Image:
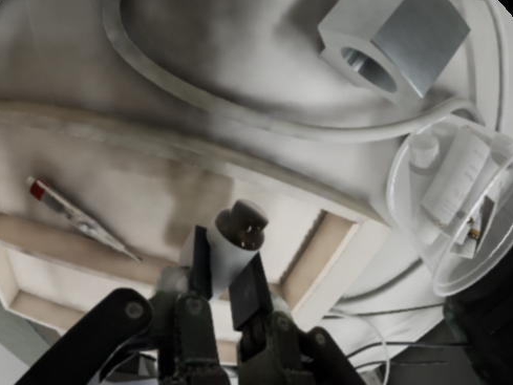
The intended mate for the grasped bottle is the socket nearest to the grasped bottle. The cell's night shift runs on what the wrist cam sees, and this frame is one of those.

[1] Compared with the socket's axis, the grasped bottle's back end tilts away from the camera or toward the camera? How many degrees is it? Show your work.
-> Leading end at x=252, y=211
30 mm back along its center line: x=219, y=258
If it were straight, that would be at x=218, y=257
The difference has a component of 0.8 px toward the camera
At about 1.33 px/mm, that's 0.8 / 1.33 = 0.6 mm
Its back end leans asin(0.6 / 30) = 1° that way, so its leading end points away from the camera
=> 1 deg toward

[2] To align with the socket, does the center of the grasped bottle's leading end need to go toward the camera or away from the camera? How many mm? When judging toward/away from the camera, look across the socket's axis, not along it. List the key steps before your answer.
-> Leading end at x=252, y=211, socket at x=368, y=70
Gap along the axis ≈ 73.3 mm
Pushed straight in, it lands at x=367, y=63
Its miss has a component of 4.8 px toward the camera
Scale that way ≈ 0.82 px/mm
Offset = 4.8 / 0.82 = 5.9 mm
=> 5.9 mm away

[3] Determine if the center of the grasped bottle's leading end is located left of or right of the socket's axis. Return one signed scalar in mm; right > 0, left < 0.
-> -1.9

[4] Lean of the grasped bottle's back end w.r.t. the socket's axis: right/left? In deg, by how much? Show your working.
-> Leading end at x=252, y=211
30 mm back along its center line: x=219, y=258
If it were straight, that would be at x=218, y=257
The difference has a component of 1.2 px right
At about 2.1 px/mm, that's 1.2 / 2.1 = 0.6 mm
Its back end leans asin(0.6 / 30) = 1° that way, so its leading end points left
=> 1 deg right
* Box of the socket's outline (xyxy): [340, 46, 397, 92]
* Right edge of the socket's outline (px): x=395, y=92
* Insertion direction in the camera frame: [0.53, -0.68, -0.51]
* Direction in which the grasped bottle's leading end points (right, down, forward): [0.52, -0.70, -0.49]
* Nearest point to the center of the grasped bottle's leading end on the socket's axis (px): x=260, y=209
